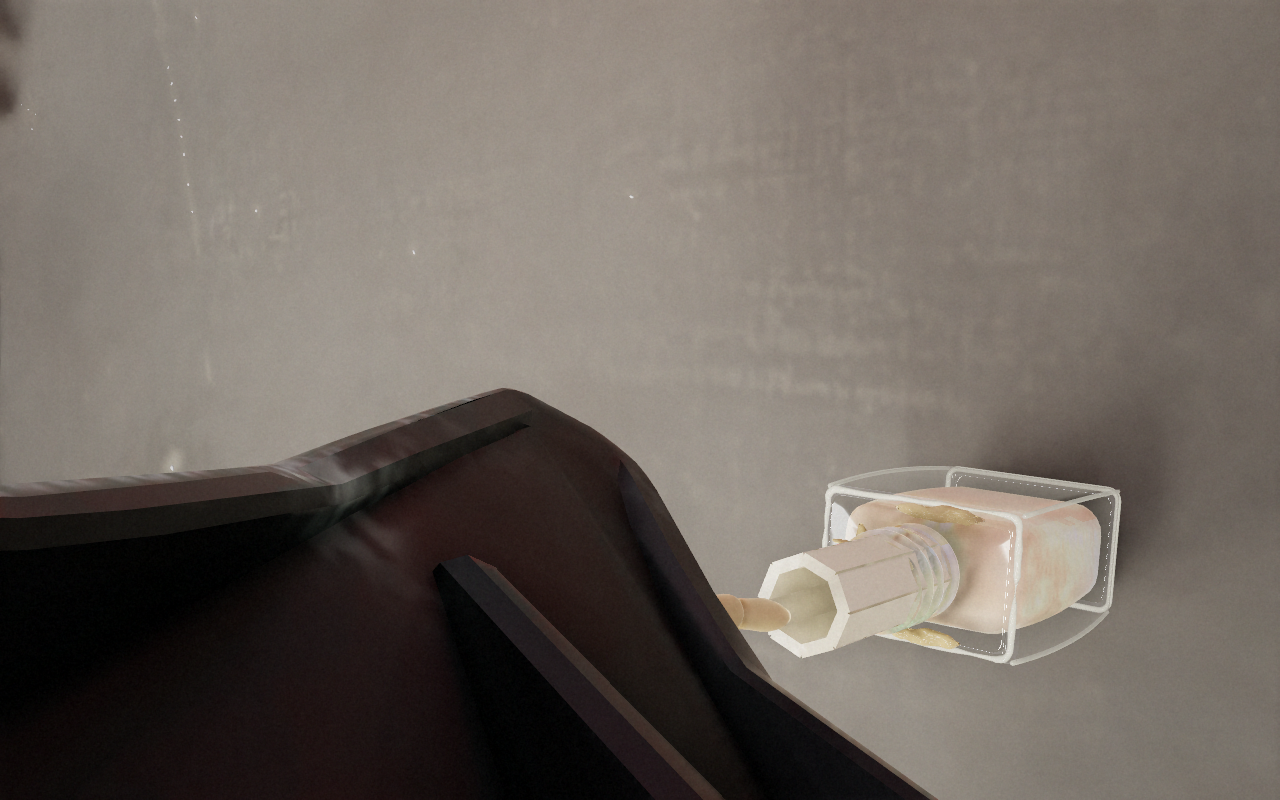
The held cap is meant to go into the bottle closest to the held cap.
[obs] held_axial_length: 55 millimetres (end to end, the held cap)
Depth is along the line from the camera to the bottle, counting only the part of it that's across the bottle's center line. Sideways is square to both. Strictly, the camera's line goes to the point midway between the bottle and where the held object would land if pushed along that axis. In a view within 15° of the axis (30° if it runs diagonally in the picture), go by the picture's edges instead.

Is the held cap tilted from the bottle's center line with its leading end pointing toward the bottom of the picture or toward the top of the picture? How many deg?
down, 9.6°

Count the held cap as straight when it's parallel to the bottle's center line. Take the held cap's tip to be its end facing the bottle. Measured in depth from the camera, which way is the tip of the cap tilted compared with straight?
Away from the camera

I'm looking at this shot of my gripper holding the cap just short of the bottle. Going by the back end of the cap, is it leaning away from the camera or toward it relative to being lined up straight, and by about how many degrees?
Toward the camera, 6.1°

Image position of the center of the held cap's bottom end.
(780, 615)

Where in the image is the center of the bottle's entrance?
(802, 605)

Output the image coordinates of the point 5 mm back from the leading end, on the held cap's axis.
(756, 614)

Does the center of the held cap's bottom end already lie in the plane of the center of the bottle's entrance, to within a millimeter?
no

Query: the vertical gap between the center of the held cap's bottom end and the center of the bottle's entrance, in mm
5.3 mm

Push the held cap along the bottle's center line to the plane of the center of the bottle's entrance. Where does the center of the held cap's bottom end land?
(807, 607)

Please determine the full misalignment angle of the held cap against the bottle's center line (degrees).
11.4°
